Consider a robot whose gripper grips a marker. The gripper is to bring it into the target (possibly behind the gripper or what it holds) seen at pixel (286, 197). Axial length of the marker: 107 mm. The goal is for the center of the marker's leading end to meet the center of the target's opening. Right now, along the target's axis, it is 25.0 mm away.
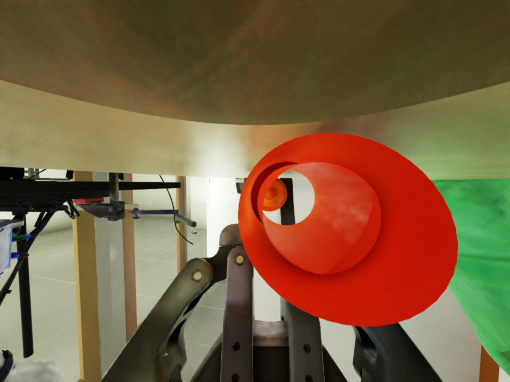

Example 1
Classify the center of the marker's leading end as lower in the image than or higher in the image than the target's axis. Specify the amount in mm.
0 mm

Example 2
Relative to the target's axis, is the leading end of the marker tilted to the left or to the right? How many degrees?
0.8° right

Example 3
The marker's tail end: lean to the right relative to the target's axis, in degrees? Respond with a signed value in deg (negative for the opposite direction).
-0.8

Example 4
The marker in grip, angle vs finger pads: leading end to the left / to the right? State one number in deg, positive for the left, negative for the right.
0.6

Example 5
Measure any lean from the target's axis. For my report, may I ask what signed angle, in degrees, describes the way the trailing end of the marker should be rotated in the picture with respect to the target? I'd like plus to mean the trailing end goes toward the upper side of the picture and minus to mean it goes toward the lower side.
+4.1°

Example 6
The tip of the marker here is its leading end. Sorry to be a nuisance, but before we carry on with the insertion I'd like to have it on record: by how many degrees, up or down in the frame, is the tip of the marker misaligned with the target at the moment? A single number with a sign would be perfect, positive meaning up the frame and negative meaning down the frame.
+4.1°

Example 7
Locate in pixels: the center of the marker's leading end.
(271, 192)

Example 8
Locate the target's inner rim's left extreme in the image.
(258, 197)

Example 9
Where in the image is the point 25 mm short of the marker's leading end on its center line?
(268, 193)

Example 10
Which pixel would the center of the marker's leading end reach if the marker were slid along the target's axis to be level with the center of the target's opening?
(277, 198)
